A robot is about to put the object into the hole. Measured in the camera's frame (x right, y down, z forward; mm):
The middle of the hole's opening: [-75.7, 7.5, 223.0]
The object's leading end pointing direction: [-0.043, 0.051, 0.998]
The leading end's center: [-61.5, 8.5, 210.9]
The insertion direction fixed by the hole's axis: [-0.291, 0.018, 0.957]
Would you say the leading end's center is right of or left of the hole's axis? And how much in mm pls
right, 10.1 mm
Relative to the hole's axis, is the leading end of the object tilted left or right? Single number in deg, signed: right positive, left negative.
+14.4
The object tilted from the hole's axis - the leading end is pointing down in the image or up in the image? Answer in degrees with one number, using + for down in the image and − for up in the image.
+1.9
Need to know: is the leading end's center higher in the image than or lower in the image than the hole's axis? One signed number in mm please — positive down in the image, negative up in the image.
+1.2
